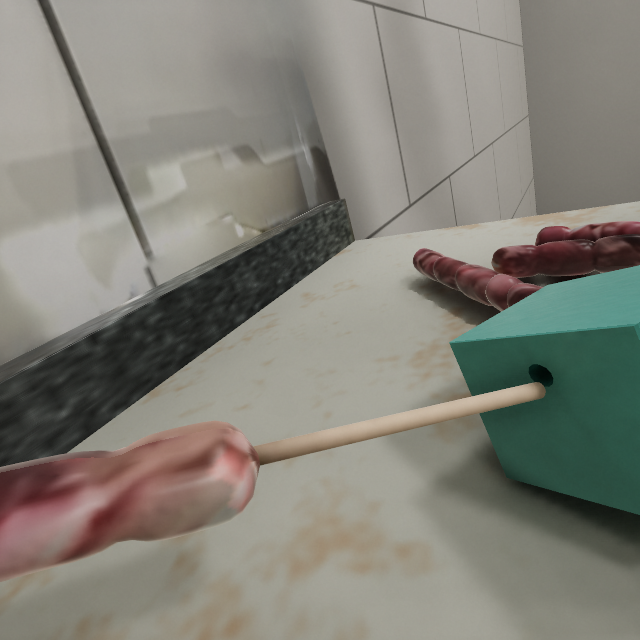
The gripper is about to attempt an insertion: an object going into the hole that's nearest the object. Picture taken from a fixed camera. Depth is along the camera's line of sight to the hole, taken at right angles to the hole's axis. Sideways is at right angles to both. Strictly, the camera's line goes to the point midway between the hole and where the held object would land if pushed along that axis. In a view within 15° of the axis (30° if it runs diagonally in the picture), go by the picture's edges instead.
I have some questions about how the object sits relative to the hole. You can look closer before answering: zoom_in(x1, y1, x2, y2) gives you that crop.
zoom_in(430, 350, 580, 500)
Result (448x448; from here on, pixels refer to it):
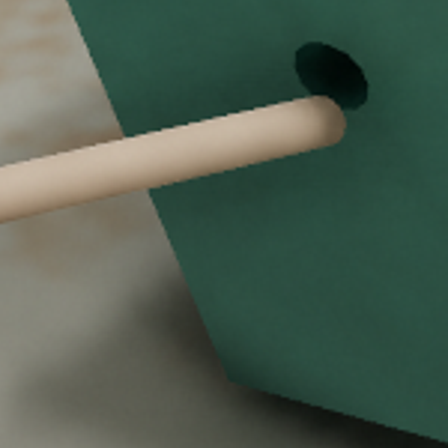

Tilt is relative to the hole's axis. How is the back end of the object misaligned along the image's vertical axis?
Tilted up

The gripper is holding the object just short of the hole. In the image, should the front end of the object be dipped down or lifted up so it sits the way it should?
up
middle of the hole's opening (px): (330, 75)

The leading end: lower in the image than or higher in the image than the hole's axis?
lower
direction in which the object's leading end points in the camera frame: [0.95, -0.16, 0.27]
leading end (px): (330, 118)
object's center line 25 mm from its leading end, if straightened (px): (125, 267)
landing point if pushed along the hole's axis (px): (352, 102)
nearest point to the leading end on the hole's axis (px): (308, 91)
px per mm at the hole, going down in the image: 12.6
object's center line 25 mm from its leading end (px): (73, 181)
